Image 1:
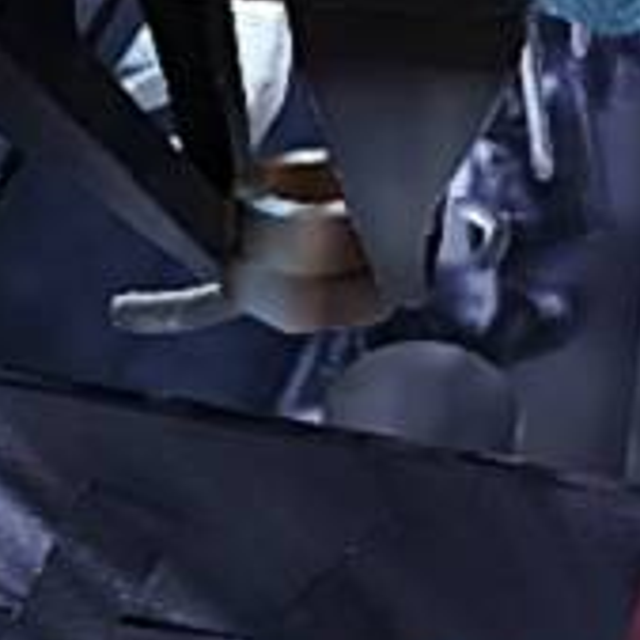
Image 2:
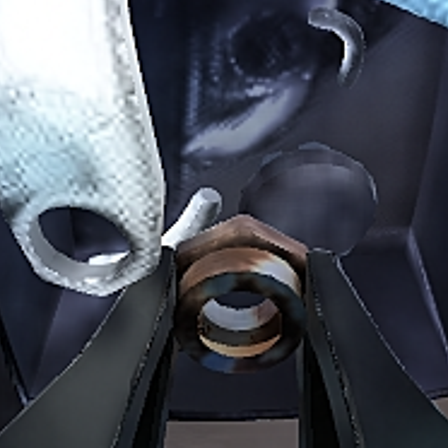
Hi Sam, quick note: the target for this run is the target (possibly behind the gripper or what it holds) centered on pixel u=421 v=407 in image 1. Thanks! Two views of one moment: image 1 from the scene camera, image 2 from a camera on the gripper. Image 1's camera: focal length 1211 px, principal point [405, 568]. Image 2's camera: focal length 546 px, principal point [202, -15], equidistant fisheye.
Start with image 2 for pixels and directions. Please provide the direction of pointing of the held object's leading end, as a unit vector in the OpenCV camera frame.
[0.07, -0.01, 1.00]
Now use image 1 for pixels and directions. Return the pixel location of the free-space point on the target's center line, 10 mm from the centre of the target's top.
[422, 363]
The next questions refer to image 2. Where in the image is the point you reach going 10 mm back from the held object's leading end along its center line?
[239, 306]
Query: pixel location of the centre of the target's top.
[310, 220]
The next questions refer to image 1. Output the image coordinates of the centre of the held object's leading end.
[317, 288]
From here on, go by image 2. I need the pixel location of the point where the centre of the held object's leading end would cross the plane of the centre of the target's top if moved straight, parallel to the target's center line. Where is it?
[237, 214]
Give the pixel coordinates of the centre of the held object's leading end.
[240, 277]
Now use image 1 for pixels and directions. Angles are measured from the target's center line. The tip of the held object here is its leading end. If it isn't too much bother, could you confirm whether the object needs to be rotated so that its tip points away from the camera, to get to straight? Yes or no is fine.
Yes
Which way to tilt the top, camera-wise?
Toward the camera.
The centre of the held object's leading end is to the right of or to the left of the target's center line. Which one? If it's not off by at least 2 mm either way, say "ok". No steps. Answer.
Left
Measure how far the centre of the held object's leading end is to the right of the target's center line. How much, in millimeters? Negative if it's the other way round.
-15.1
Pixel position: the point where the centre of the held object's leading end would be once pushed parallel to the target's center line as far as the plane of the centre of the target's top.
[324, 380]
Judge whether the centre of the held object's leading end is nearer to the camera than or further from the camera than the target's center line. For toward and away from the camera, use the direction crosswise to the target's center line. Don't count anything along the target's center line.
Further
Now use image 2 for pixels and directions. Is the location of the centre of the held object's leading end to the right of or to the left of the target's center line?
Left
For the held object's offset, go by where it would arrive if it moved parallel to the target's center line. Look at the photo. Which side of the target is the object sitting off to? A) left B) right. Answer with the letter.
A
